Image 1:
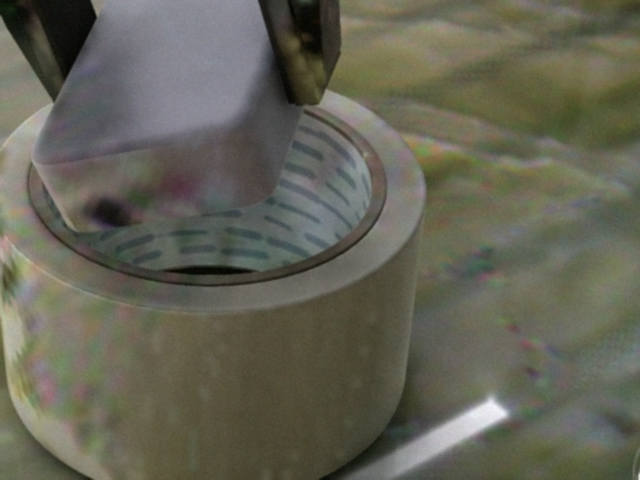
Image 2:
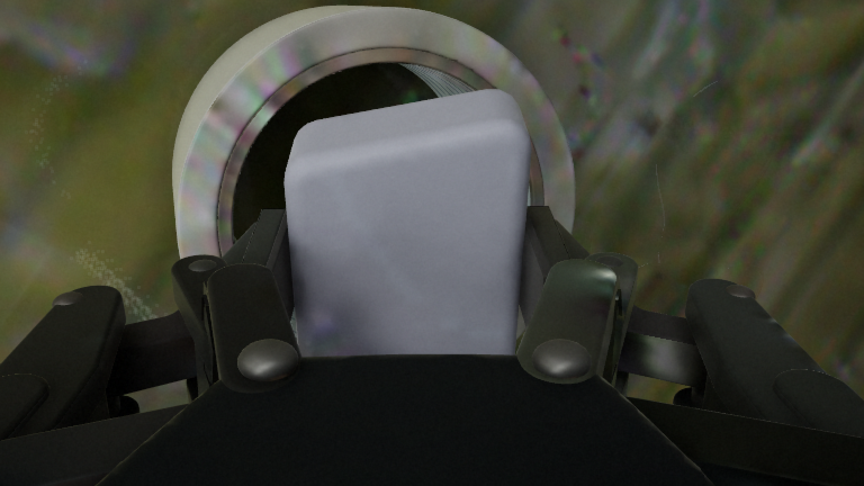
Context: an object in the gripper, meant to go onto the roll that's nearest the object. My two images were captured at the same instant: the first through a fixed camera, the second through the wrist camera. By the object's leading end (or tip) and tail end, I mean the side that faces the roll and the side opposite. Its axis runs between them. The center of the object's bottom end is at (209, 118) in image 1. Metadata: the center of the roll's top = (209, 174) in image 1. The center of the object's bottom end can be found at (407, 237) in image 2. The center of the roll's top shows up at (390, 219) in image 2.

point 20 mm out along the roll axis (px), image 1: (210, 98)
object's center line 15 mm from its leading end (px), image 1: (187, 66)
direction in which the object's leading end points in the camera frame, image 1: [0.26, 0.67, 0.69]
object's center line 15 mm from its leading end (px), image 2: (407, 272)
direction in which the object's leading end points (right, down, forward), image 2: [-0.03, -0.49, 0.87]
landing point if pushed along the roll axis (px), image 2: (390, 221)
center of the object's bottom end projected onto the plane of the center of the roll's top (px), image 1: (208, 175)

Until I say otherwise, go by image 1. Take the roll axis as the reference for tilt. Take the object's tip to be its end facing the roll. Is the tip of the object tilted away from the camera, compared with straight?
Yes

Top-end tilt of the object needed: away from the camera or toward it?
The top end needs tilting 8° away from the camera.

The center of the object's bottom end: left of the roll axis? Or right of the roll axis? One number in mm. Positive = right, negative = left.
-0.2

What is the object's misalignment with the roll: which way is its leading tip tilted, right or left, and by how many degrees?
Right, 18 degrees

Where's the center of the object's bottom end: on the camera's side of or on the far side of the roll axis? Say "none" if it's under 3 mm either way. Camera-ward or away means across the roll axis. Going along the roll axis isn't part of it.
none

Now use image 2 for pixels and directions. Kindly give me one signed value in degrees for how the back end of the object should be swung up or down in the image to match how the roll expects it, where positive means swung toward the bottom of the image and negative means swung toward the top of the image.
-13°

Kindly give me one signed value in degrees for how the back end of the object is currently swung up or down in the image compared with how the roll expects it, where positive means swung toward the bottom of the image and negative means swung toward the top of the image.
+13°
